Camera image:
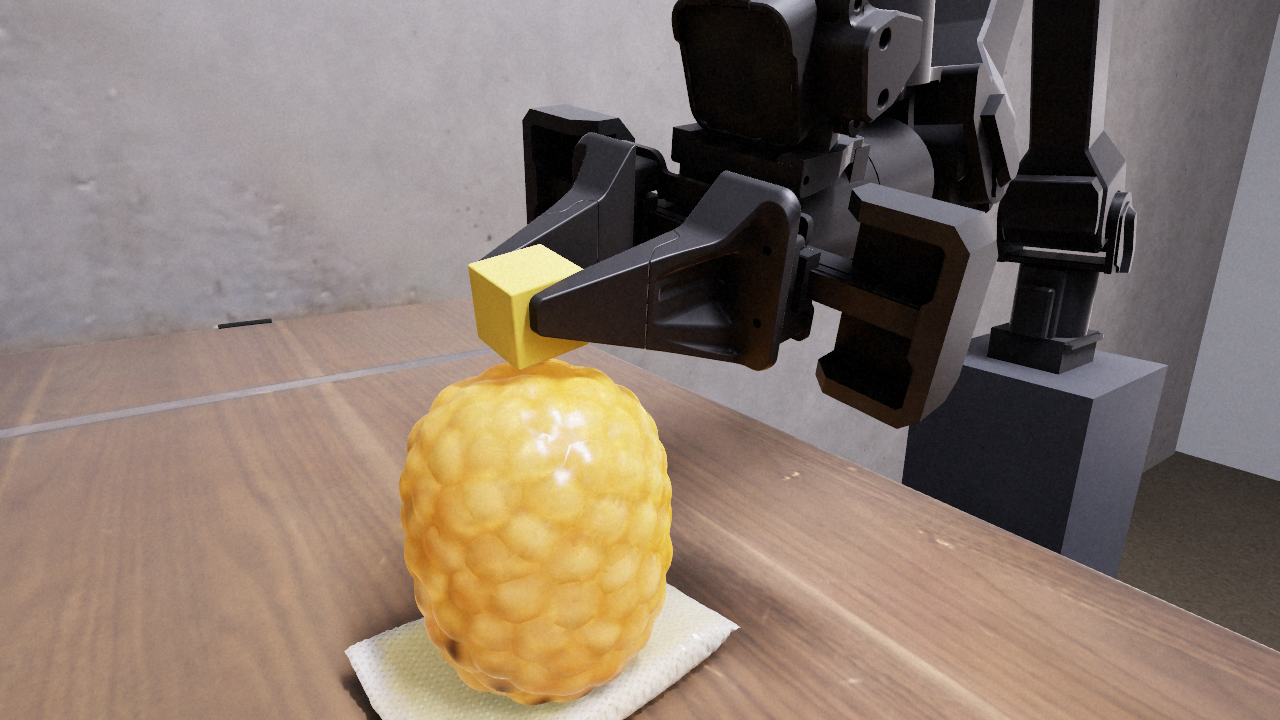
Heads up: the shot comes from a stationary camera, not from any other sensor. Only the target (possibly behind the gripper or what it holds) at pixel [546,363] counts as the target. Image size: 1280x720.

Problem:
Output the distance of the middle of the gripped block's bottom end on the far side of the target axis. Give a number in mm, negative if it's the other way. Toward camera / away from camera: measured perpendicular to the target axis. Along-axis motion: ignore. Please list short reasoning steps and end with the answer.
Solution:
Lower end at (533, 341), target at (546, 363)
Gap along the axis ≈ 6.9 mm
Pushed straight on, it lands at (534, 362)
Its miss has a component of 1.3 px further from the camera
Scale that way ≈ 0.97 px/mm
Offset = 1.3 / 0.97 = 1.3 mm
So: 1.3
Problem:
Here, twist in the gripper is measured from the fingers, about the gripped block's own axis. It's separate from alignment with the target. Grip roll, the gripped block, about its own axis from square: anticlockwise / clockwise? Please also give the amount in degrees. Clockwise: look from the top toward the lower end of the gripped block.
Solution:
Clockwise, 5°
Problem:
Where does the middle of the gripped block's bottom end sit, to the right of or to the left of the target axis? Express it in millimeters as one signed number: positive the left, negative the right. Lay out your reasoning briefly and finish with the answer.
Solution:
Lower end at (533, 341), target at (546, 363)
Gap along the axis ≈ 6.9 mm
Pushed straight on, it lands at (534, 362)
Its miss has a component of 12.3 px to the left
Scale that way ≈ 3.3 px/mm
Offset = 12.3 / 3.3 = 3.7 mm
So: 3.7
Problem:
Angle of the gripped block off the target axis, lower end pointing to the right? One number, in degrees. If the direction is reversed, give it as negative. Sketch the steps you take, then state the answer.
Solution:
Lower end at (533, 341)
20 mm back along its center line: (527, 281)
If it were straight, that would be at (530, 275)
The difference has a component of 2.8 px to the left
At about 3.48 px/mm, that's 2.8 / 3.48 = 0.8 mm
Its top leans asin(0.8 / 20) = 2° that way, so its lower end points to the right
So: 2
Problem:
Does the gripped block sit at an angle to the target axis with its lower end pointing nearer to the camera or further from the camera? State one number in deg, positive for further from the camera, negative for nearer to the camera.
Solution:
15
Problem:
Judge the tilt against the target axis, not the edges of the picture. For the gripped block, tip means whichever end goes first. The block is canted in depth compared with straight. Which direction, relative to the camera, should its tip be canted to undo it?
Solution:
Toward the camera
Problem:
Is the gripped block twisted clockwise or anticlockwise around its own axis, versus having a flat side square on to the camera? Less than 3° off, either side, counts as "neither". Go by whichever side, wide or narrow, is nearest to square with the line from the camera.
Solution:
Anticlockwise
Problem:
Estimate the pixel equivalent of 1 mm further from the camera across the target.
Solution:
1.0
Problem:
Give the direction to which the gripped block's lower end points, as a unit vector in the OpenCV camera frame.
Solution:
[0.00, 0.84, 0.54]
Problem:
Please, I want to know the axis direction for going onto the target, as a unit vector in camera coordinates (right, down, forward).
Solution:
[0.00, 0.96, 0.30]
